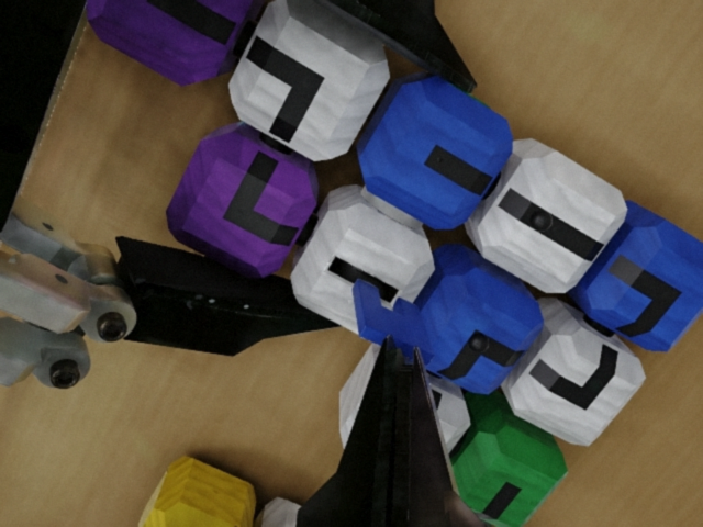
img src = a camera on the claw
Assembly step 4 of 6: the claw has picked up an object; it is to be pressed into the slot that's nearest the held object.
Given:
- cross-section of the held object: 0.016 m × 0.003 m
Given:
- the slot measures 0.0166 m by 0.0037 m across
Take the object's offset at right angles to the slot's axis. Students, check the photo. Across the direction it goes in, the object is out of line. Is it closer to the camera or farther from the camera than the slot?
Farther
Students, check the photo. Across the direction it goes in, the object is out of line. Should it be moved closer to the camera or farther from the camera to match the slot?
Closer
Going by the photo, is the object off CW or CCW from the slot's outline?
It's off 2° CCW.
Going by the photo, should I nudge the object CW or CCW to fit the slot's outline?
Nudge it 2° CW.
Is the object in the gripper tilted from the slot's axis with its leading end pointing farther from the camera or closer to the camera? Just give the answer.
closer
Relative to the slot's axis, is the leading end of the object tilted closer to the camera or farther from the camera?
closer
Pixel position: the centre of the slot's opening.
(363, 280)
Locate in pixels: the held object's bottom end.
(383, 292)
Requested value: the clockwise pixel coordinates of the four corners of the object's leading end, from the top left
(357, 275), (414, 301), (409, 308), (352, 282)
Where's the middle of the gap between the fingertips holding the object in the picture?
(404, 336)
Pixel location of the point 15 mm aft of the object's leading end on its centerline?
(392, 326)
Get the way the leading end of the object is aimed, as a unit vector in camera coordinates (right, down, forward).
[-0.07, -0.44, 0.90]
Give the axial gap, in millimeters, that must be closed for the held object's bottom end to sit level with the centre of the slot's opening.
1.1 mm
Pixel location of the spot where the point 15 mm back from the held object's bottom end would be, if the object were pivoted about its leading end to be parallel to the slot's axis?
(389, 320)
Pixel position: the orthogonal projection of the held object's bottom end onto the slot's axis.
(363, 282)
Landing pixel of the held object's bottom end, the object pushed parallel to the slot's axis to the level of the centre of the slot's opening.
(383, 290)
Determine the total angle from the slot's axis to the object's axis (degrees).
6
